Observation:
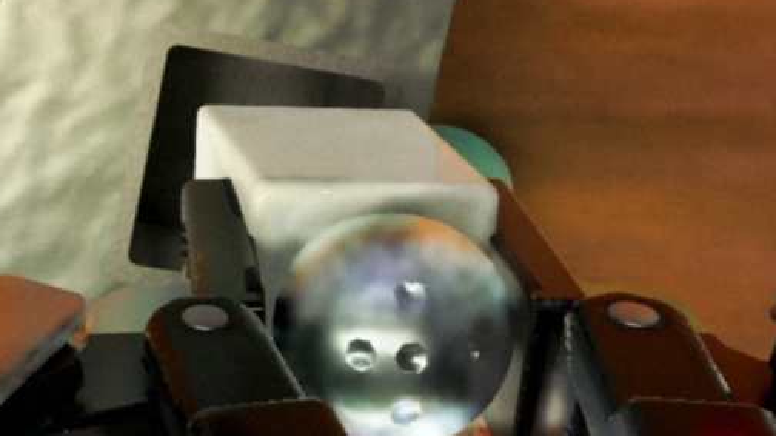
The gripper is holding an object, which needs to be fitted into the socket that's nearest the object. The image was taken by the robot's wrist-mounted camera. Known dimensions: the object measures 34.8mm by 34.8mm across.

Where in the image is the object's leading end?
(301, 214)
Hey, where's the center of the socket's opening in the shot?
(256, 173)
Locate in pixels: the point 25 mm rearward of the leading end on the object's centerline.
(326, 247)
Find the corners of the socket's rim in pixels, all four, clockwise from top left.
(169, 42), (387, 82), (338, 296), (126, 263)
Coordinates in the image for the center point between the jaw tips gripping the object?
(338, 244)
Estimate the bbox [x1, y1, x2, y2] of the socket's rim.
[126, 42, 387, 296]
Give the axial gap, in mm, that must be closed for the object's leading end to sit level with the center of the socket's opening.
15.6 mm
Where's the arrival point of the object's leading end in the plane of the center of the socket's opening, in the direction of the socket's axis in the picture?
(278, 194)
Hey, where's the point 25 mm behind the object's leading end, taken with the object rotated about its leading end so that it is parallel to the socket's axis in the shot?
(344, 254)
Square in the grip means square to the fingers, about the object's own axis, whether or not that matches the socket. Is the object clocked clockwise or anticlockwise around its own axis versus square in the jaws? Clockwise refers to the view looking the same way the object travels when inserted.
Clockwise
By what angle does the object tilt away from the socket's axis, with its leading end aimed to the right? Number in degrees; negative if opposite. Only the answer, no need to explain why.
6
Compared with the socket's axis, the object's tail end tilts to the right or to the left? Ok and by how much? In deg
6 degrees left
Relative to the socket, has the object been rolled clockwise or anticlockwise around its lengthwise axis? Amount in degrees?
9 degrees anticlockwise
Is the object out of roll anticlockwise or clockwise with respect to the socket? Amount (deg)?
9 degrees anticlockwise
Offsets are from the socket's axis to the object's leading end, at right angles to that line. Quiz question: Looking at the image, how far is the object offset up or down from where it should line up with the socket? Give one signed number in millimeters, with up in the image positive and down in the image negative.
-3.8 mm
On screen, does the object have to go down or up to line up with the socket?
Up
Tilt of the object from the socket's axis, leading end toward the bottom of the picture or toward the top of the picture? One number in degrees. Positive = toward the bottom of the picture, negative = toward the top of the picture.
3
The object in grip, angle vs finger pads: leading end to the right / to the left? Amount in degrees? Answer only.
0 degrees
